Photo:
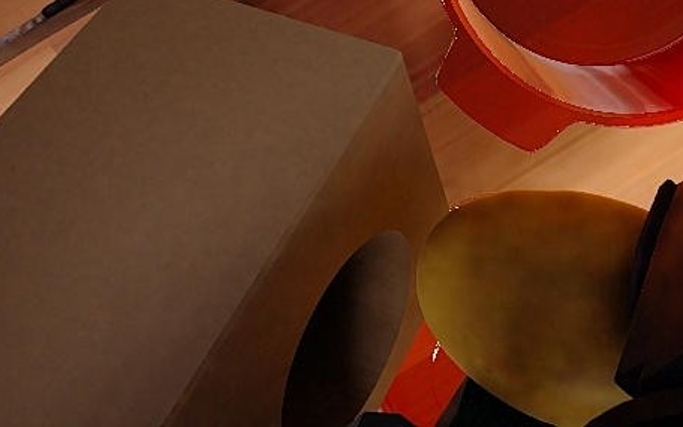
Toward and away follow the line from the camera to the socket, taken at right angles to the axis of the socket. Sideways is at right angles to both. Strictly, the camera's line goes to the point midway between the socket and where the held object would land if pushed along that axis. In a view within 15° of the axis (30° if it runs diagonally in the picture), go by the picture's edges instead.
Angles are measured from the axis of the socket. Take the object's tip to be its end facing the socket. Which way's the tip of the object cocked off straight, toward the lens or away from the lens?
Toward
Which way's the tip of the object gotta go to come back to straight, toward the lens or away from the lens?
Away
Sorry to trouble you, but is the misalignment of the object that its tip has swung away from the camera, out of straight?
No
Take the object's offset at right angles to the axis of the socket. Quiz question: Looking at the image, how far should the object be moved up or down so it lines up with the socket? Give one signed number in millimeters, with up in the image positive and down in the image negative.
-16.0 mm
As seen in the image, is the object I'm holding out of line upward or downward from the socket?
upward
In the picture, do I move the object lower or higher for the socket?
Move it lower in the picture.
